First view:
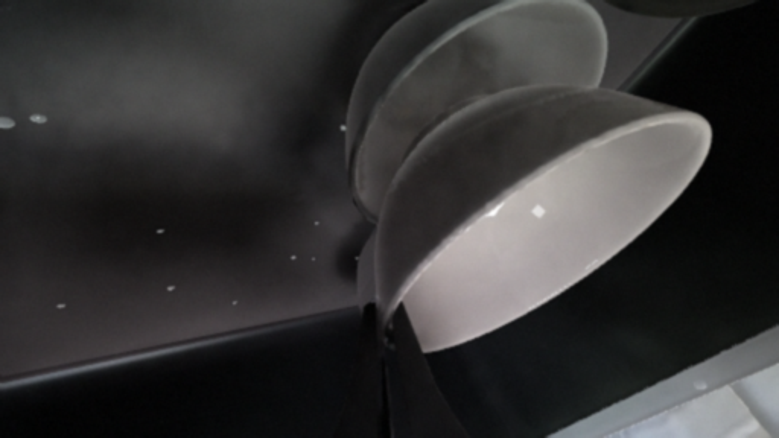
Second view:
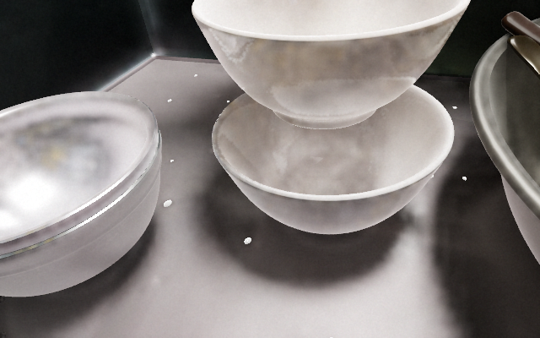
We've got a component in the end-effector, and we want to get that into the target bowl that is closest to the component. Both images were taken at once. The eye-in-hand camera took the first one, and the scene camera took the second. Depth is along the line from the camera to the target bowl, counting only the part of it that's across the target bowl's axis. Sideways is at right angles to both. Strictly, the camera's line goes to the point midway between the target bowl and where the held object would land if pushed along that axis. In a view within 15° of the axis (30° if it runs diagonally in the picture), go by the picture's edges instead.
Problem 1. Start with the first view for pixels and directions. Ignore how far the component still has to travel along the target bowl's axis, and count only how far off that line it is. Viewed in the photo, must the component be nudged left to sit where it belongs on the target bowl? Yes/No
No

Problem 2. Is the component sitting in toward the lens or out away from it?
in

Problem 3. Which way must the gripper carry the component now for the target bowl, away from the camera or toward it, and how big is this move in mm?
Away from the camera, 7.8 mm.

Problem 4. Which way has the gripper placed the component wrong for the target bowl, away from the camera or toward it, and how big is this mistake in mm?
Toward the camera, 7.8 mm.
